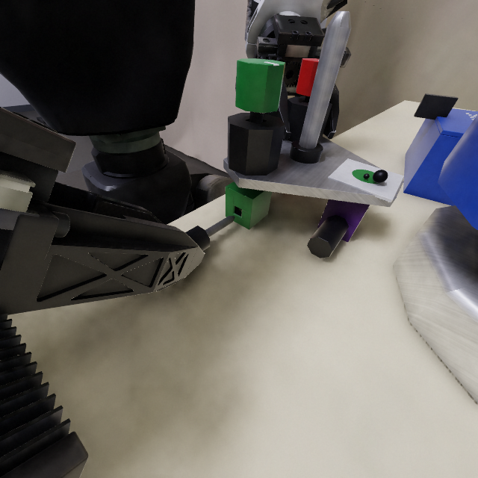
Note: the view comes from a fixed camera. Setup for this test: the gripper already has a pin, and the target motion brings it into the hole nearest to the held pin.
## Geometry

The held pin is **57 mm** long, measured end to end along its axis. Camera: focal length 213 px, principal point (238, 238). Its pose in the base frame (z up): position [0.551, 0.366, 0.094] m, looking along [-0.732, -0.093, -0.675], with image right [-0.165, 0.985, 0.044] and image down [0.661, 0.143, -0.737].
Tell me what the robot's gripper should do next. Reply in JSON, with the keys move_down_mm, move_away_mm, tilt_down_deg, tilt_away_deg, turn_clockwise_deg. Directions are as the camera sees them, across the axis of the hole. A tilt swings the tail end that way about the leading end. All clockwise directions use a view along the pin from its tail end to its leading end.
{"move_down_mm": -1.5, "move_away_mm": -2.1, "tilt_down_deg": 3, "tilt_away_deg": 3, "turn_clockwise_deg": 0}

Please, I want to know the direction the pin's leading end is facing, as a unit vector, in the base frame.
[-0.87, 0.50, -0.05]

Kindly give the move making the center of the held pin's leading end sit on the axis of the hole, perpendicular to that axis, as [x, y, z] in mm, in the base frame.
[0.1, 0.1, 2.5]

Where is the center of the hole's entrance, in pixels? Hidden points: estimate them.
(237, 211)

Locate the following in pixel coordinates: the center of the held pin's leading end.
(234, 216)

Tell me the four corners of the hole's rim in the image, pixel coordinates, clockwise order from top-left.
(234, 206), (241, 209), (241, 217), (234, 213)

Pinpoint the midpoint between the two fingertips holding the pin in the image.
(185, 255)

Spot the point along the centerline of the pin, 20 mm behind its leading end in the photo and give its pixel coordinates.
(213, 229)

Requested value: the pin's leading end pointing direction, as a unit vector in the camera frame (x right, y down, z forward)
[0.63, -0.46, 0.62]

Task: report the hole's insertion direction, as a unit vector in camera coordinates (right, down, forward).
[0.63, -0.52, 0.58]

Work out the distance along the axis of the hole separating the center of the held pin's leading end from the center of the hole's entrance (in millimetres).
3
